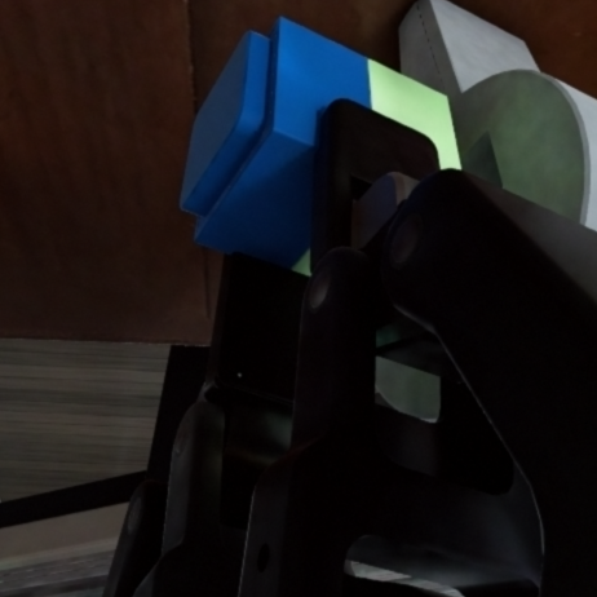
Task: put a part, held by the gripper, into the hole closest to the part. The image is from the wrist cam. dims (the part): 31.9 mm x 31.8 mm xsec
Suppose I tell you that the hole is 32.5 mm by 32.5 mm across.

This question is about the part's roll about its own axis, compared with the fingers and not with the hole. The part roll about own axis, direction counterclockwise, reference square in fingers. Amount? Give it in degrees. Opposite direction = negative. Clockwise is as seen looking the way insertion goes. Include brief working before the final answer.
Across its leading end, its midline runs from (366, 243) to (457, 148)
Square in the fingers, that would run from (366, 243) to (457, 147)
So it's rolled about 1° clockwise
=> -1

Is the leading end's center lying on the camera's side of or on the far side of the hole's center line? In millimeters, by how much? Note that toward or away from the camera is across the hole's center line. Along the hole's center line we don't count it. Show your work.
Leading end at (409, 199), hole at (451, 234)
Gap along the axis ≈ 10.5 mm
Pushed straight in, it lands at (451, 216)
Its miss has a component of 6.7 px away from the camera
Scale that way ≈ 2.55 px/mm
Offset = 6.7 / 2.55 = 2.6 mm
=> far side, 2.6 mm

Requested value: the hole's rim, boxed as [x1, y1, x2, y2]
[399, 129, 519, 342]

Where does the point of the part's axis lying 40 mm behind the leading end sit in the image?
(228, 125)

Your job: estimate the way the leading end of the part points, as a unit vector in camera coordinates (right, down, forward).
[0.87, 0.34, 0.35]

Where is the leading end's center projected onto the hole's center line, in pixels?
(408, 217)
